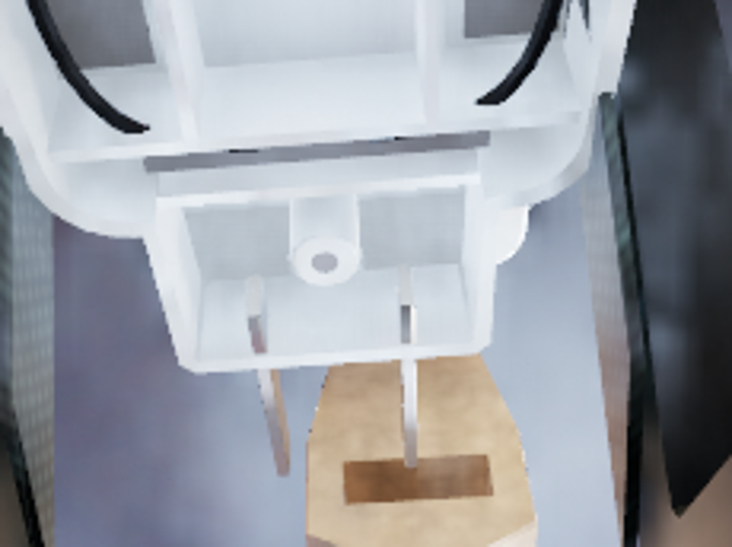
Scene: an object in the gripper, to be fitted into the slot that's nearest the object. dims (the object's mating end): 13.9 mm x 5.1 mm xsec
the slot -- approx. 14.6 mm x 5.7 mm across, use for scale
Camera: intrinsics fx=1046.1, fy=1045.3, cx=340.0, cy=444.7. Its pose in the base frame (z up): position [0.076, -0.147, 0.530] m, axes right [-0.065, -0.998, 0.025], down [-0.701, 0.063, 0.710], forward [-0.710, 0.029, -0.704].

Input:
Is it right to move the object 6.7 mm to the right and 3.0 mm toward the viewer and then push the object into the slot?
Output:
No. Tilt the object's tail end 7° away from the viewer, pivoting on its leading end. Then make that move, and push it straight in.
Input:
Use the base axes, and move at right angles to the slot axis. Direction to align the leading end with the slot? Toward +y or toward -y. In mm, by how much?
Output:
6.7 mm -y
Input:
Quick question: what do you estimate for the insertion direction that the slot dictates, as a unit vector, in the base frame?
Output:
[-1.00, 0.00, 0.00]
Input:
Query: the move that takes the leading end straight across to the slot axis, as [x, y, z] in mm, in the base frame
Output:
[0.0, -6.7, 3.1]
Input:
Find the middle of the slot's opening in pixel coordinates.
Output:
(416, 478)
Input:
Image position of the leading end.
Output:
(346, 453)
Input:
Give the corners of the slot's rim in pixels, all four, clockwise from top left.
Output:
(341, 461), (487, 453), (494, 496), (342, 504)
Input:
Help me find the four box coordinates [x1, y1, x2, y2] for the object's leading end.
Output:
[277, 429, 418, 478]
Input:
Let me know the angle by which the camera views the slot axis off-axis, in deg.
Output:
43
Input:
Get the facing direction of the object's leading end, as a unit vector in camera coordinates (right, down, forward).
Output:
[0.07, 0.61, 0.79]
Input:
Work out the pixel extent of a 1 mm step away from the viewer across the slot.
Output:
7.5
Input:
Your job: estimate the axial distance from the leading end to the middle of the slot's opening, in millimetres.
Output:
1.0
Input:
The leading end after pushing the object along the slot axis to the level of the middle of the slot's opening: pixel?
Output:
(347, 460)
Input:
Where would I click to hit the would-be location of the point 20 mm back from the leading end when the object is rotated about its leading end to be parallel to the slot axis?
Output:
(332, 292)
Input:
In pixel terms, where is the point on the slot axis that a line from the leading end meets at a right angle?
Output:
(416, 472)
